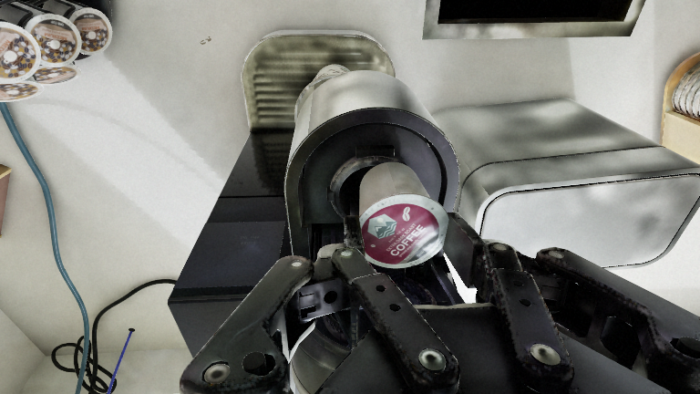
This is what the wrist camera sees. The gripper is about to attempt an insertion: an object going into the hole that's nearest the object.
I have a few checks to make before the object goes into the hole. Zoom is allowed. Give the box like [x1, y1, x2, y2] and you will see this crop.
[290, 60, 470, 240]
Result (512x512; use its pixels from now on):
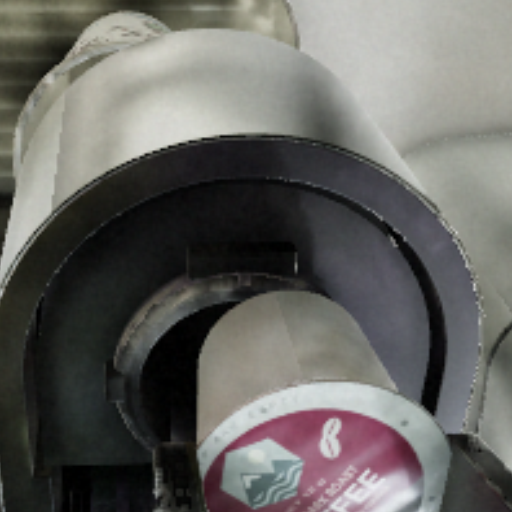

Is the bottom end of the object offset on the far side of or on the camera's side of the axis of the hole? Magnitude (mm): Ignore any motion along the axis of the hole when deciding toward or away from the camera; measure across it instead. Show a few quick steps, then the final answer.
Leading end at [281, 363], hole at [237, 388]
Gap along the axis ≈ 7.2 mm
Pushed straight in, it lands at [276, 346]
Its miss has a component of 31.4 px towards the camera
Scale that way ≈ 3.62 px/mm
Offset = 31.4 / 3.62 = 8.7 mm
So: 8.7 mm to the camera's side

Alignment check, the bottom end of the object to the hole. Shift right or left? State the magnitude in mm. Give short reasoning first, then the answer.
Leading end at [281, 363], hole at [237, 388]
Gap along the axis ≈ 7.2 mm
Pushed straight in, it lands at [276, 346]
Its miss has a component of 47.9 px right
Scale that way ≈ 4.36 px/mm
Offset = 47.9 / 4.36 = 11.0 mm
So: 11.0 mm left

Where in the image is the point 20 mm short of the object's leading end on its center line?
[296, 416]

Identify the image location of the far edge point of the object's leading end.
[296, 428]

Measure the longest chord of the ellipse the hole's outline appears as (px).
197

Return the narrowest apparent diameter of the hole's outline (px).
162

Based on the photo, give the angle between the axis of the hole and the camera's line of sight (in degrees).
35

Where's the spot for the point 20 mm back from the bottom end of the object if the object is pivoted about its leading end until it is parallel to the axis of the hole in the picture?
[297, 416]

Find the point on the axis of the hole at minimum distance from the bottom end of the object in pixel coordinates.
[241, 406]

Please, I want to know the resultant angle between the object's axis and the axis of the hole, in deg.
1
